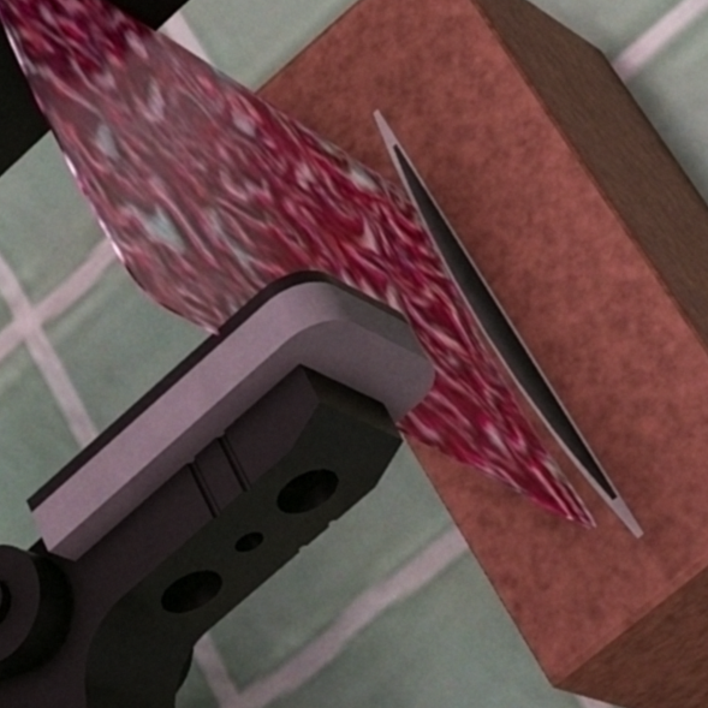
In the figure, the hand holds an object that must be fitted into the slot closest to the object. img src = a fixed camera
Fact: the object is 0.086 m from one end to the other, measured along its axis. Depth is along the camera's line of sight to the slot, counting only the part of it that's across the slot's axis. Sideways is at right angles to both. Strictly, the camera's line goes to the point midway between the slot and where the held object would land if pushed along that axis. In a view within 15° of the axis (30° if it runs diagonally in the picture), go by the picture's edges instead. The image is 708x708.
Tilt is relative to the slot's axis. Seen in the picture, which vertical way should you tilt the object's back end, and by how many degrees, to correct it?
Down, 3°

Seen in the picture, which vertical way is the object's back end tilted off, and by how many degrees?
Up, 3°

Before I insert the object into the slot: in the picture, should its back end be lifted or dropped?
Dropped

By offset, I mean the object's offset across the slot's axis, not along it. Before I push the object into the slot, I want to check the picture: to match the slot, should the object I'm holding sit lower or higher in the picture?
higher

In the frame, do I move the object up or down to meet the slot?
up

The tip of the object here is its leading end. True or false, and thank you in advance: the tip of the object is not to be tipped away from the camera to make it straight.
False

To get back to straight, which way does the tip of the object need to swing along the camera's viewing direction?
Away from the camera

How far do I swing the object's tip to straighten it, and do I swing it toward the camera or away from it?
5°, away from the camera

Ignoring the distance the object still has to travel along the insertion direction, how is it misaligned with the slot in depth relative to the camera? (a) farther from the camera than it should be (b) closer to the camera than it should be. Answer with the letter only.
b

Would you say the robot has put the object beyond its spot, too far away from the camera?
No
